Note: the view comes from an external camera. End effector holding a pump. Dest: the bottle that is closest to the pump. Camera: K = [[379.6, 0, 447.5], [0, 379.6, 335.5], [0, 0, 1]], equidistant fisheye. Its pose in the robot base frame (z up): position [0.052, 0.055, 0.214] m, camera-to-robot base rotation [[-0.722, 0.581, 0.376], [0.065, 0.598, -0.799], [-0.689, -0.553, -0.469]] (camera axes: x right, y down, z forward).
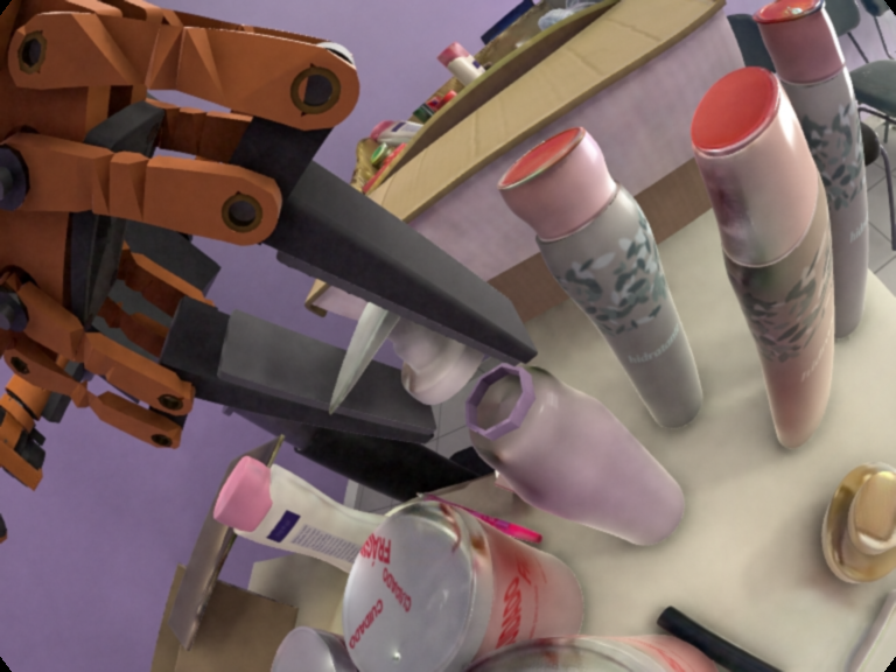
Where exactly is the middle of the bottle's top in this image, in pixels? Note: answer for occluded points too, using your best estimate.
(493, 397)

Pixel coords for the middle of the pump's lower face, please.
(452, 358)

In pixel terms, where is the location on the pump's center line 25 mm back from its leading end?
(383, 312)

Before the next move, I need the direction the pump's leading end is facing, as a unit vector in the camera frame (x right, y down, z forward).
[0.73, 0.52, 0.45]

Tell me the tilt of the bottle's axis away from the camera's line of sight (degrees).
51°

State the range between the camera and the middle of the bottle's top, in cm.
12.3 cm

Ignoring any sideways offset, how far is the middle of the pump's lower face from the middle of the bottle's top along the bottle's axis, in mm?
21.2 mm

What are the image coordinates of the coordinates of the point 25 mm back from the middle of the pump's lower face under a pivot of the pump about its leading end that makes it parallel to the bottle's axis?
(387, 308)

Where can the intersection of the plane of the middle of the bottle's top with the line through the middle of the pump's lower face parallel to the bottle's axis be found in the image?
(496, 393)

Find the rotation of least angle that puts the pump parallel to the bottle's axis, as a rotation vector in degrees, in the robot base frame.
[0, -3, 0]

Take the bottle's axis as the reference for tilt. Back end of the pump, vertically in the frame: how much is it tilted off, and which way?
3°, down

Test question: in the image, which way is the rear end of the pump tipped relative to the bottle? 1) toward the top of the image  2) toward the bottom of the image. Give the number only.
2

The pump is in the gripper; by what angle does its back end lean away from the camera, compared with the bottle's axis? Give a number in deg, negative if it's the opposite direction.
+1

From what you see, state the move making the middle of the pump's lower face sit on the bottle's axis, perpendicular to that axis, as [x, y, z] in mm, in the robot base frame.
[1.6, 0.6, 0.0]

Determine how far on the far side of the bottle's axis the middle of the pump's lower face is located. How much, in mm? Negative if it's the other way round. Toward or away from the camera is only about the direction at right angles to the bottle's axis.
-0.2

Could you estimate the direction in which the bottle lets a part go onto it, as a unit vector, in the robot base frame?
[0.00, 0.00, -1.00]

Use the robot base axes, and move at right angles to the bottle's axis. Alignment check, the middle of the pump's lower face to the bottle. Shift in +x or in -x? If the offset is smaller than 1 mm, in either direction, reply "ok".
+x

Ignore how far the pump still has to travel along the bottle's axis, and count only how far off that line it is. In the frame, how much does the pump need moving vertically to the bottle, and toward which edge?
1.7 mm, toward the bottom edge

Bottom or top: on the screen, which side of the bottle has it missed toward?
top
